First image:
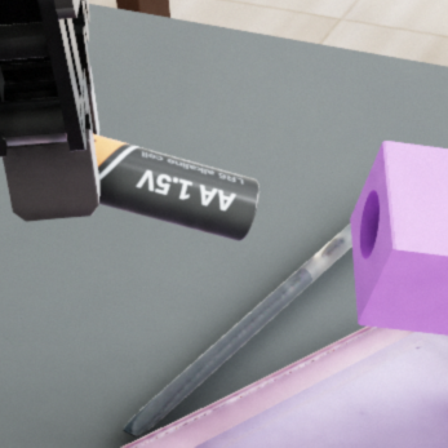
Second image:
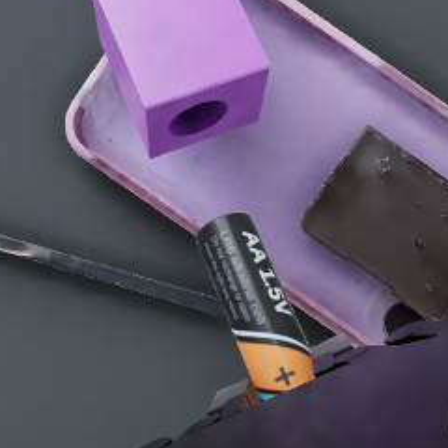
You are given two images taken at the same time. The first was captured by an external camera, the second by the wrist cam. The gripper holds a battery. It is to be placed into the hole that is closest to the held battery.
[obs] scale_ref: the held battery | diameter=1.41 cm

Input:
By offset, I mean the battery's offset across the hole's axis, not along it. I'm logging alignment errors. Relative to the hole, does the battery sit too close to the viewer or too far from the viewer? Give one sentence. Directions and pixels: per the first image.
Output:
It sits too far from the viewer.

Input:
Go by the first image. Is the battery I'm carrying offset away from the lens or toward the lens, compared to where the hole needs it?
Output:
It's offset away from the lens.

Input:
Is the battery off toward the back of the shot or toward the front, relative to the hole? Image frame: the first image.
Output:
Toward the back

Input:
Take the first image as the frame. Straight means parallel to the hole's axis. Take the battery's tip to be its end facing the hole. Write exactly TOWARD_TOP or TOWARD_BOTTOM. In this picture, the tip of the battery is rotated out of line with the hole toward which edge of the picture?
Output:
TOWARD_BOTTOM

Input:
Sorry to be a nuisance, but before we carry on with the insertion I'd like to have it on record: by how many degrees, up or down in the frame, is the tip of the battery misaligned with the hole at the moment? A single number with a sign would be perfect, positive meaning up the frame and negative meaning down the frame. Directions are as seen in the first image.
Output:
-8°

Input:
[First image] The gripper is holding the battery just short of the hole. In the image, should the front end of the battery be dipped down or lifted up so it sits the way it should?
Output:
up

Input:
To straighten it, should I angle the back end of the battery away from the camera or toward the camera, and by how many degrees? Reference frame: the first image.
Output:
Away from the camera, 6 degrees

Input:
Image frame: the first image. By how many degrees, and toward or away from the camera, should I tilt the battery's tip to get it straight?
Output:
6 degrees, toward the camera.
